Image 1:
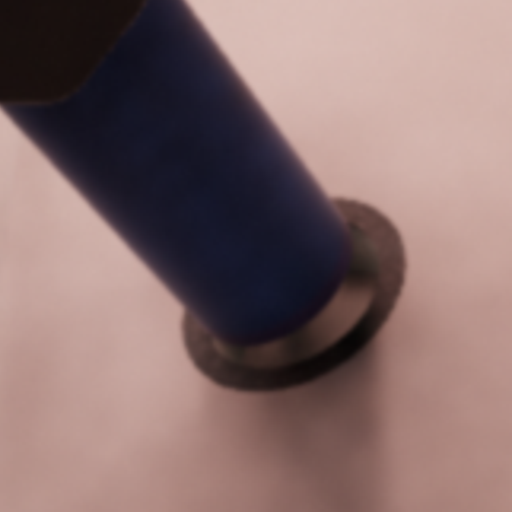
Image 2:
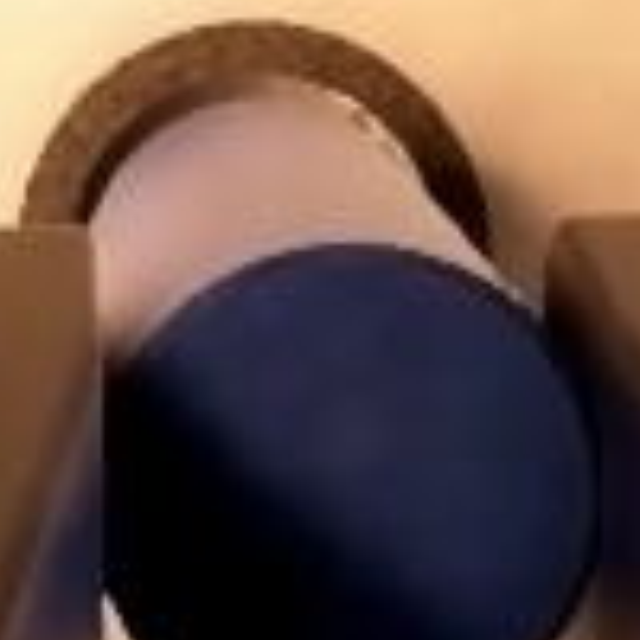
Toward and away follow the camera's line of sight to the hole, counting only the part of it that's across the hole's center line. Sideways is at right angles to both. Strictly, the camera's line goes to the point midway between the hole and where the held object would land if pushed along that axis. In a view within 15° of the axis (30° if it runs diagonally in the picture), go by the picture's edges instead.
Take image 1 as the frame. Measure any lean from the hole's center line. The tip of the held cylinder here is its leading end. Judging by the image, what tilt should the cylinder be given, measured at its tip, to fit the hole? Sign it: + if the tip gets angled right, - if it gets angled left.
-4°
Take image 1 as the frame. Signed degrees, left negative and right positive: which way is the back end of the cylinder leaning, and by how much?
-4°
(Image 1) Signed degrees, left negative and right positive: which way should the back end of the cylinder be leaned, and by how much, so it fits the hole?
+4°
